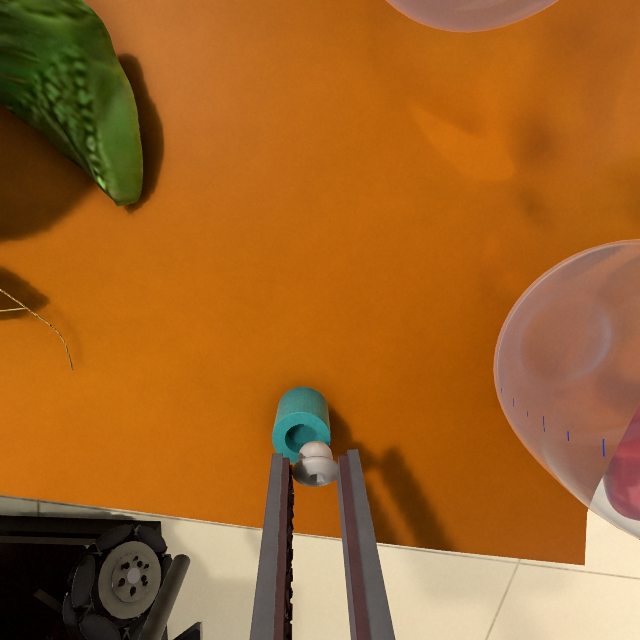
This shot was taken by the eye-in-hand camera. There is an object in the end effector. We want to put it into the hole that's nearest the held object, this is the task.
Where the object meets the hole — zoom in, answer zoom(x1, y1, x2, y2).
zoom(270, 380, 380, 490)
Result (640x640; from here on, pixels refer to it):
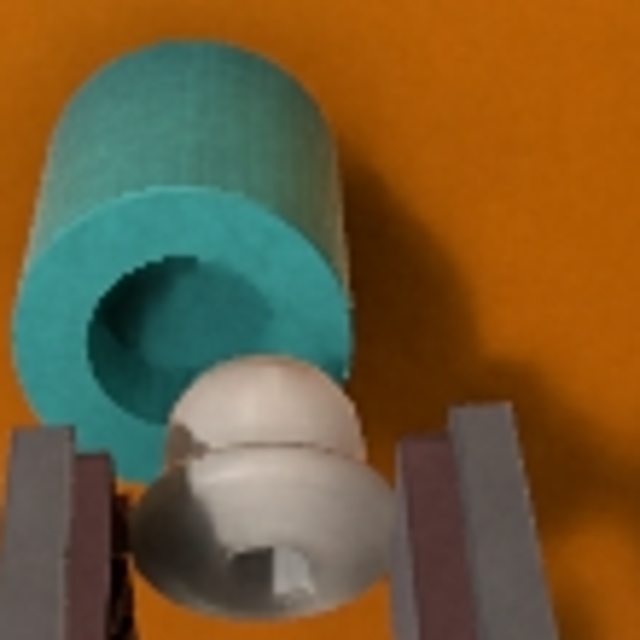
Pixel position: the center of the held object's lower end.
[261, 400]
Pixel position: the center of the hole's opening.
[182, 343]
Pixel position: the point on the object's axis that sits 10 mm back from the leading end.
[266, 546]
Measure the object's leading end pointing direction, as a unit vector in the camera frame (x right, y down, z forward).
[-0.04, -0.57, 0.82]
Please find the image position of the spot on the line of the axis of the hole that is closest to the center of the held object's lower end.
[177, 440]
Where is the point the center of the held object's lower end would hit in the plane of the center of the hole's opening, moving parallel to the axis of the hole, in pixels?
[260, 307]
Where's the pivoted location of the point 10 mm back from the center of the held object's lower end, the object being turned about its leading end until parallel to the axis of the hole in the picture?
[263, 504]
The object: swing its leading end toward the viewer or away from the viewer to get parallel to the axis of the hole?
Away
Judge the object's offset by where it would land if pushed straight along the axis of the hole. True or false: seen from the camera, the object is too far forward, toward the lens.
True
